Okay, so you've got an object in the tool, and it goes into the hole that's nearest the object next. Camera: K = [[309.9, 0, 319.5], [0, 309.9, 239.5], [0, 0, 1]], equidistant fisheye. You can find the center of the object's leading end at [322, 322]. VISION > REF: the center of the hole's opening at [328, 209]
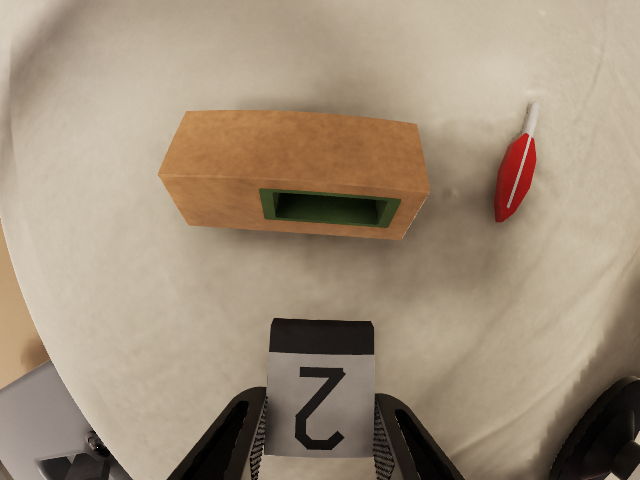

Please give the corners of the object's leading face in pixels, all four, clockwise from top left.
[271, 316], [373, 319], [368, 325], [275, 323]
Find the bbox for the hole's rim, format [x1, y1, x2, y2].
[272, 192, 388, 224]
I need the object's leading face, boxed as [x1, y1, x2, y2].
[271, 316, 373, 325]
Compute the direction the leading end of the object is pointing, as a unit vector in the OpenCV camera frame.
[0.03, -0.89, 0.46]
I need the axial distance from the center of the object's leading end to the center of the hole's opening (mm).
30 mm
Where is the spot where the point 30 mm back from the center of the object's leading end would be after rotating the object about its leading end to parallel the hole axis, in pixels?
[316, 436]
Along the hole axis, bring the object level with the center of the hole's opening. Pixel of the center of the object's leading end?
[327, 221]
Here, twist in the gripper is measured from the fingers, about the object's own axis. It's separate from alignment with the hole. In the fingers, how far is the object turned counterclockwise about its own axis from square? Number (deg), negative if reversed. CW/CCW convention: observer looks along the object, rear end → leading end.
1
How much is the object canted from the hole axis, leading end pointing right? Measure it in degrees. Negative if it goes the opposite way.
-1
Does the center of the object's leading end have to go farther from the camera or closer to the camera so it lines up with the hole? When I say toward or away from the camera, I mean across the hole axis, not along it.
Closer
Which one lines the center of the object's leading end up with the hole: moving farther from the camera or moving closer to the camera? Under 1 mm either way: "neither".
Closer
